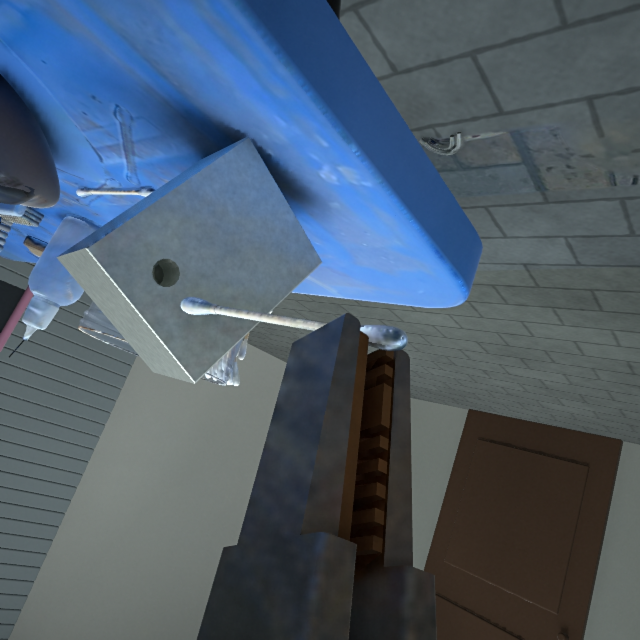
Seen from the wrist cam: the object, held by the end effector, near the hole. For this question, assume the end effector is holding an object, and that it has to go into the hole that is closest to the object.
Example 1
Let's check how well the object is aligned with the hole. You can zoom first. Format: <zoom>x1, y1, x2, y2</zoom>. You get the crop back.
<zoom>70, 200, 260, 390</zoom>
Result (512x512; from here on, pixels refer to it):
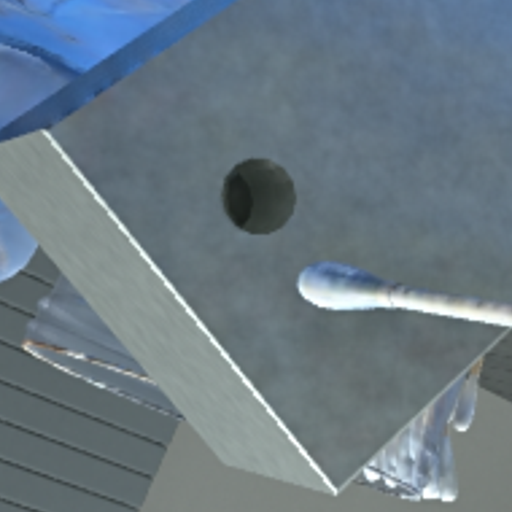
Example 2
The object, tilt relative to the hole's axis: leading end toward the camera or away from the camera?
Toward
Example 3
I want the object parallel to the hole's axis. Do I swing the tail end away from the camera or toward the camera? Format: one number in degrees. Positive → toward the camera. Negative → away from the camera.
9
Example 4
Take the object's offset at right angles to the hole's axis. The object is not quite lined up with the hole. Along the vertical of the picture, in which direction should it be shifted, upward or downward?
Upward
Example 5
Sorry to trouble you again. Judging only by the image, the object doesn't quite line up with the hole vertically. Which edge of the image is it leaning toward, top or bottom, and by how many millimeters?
Bottom, 9.4 mm
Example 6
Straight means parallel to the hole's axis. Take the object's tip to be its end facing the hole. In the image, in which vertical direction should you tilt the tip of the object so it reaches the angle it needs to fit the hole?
Down
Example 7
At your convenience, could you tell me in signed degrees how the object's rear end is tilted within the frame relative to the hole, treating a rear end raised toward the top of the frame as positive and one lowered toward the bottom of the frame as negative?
-6°
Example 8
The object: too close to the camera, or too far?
Too close
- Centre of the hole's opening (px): [259, 196]
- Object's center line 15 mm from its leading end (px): [398, 296]
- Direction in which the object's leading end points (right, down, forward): [-0.74, -0.12, 0.66]
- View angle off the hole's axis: 22°
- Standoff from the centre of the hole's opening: 25.0 mm
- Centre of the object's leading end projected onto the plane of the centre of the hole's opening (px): [217, 280]
